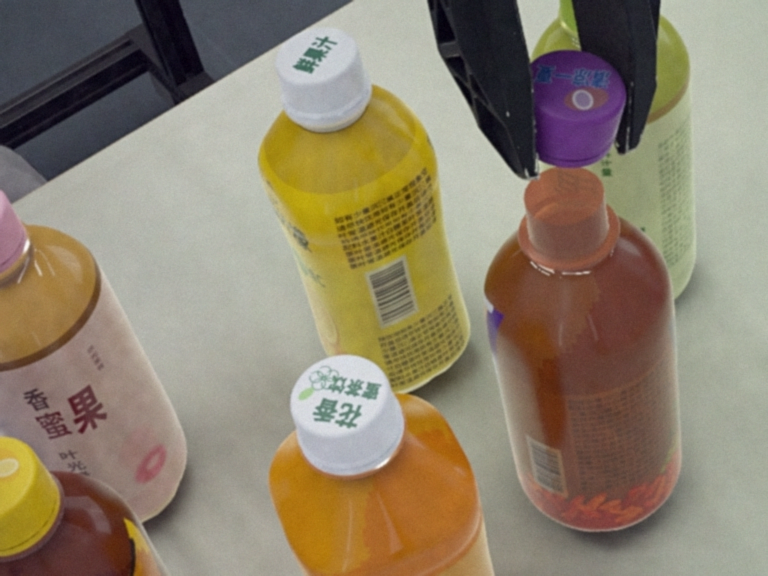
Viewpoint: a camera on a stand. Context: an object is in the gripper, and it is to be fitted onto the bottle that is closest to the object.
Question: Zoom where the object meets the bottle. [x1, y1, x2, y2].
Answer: [430, 30, 700, 300]
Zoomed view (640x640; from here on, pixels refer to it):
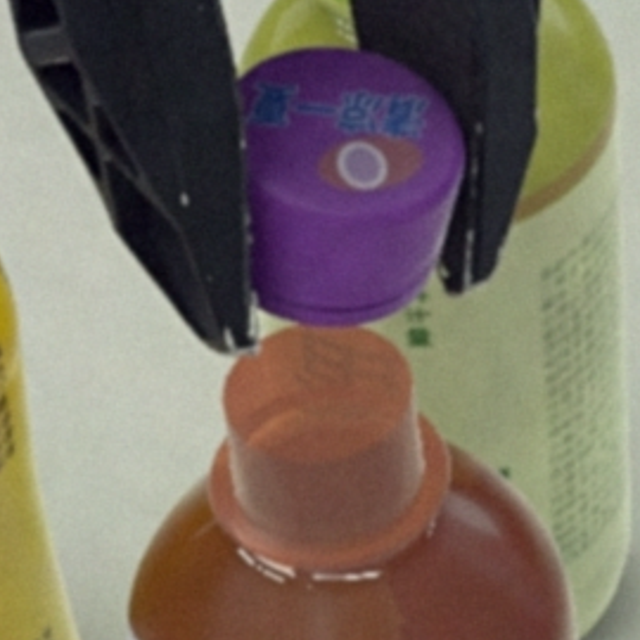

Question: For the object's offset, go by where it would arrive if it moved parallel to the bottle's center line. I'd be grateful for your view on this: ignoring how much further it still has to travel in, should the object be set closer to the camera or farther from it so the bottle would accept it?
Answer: farther

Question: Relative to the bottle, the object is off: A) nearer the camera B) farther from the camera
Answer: A

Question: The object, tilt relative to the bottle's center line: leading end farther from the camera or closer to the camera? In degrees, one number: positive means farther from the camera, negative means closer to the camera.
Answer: 3

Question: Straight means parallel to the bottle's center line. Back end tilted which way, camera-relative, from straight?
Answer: Toward the camera.

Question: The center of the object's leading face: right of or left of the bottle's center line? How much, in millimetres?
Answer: right, 1.8 mm

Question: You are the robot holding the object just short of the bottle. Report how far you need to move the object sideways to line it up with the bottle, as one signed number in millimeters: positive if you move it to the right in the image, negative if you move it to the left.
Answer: -1.8 mm

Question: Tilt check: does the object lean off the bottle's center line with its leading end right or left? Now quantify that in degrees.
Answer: left, 15 deg

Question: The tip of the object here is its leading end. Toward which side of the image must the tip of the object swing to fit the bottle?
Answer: Right

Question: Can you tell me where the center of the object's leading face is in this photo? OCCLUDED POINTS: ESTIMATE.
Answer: (313, 237)

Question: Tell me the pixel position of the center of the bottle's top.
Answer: (317, 390)

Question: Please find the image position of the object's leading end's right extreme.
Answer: (434, 242)

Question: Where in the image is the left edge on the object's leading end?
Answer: (192, 231)

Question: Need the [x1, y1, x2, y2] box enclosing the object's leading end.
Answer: [192, 148, 435, 329]

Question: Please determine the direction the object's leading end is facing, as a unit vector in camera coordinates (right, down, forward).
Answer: [-0.09, 0.59, 0.80]

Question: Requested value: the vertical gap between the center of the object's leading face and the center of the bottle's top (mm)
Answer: 29.6 mm

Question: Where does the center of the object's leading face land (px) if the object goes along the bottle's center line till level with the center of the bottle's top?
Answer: (333, 404)

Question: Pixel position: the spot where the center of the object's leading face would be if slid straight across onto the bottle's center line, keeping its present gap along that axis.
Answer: (296, 222)

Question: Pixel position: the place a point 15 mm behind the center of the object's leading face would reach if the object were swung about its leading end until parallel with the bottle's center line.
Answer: (302, 145)
